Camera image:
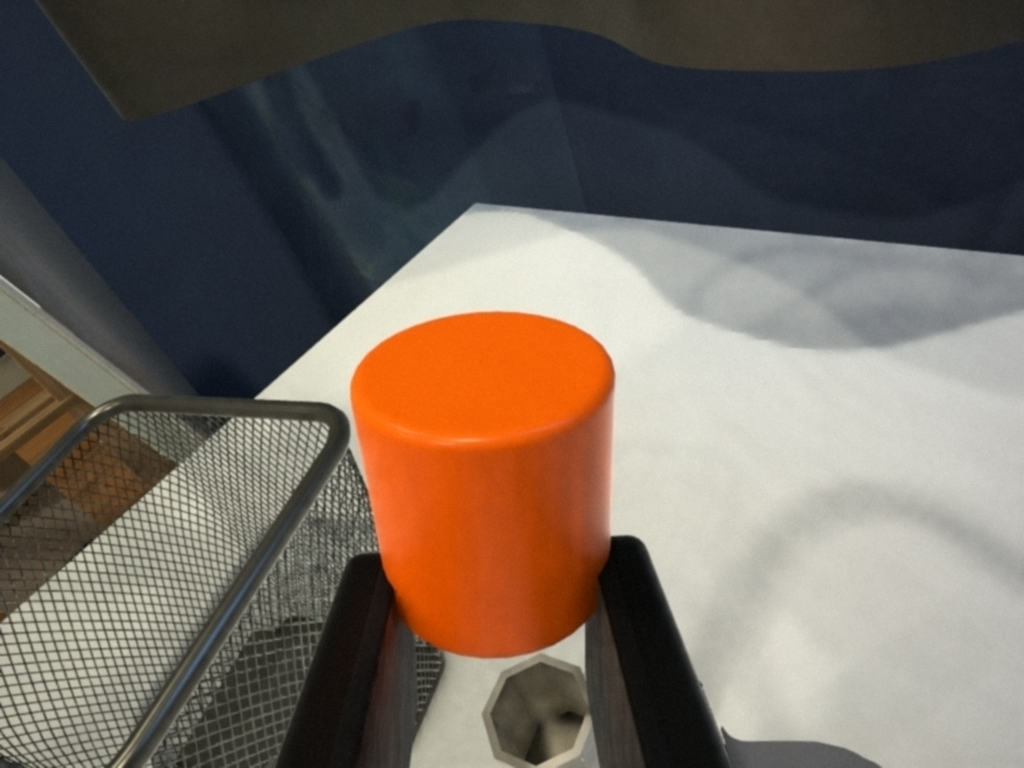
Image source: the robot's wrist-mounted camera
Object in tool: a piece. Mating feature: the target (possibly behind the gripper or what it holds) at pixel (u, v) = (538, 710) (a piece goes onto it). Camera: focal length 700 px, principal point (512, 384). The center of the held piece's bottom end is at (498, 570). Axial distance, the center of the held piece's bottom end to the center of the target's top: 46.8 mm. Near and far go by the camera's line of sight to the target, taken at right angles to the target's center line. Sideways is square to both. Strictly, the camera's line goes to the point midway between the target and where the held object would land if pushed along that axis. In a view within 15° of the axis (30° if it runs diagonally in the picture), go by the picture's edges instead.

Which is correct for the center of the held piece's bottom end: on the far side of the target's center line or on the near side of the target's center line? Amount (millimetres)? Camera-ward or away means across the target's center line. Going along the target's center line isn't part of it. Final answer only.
8 mm to the near side

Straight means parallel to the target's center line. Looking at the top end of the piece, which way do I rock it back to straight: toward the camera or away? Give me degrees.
Toward the camera, 3°

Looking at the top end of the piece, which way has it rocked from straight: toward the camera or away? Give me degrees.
Away from the camera, 3°

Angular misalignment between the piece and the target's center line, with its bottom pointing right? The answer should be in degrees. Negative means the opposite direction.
-18

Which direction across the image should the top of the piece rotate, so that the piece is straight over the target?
Left

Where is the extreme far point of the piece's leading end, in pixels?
(455, 508)

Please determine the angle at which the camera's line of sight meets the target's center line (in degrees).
27

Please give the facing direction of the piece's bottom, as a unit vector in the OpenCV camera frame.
[0.05, 0.86, 0.51]

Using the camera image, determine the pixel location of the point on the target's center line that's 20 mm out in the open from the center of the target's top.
(501, 653)

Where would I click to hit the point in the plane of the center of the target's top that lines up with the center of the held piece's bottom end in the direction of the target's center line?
(591, 734)

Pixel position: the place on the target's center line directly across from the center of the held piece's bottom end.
(432, 549)
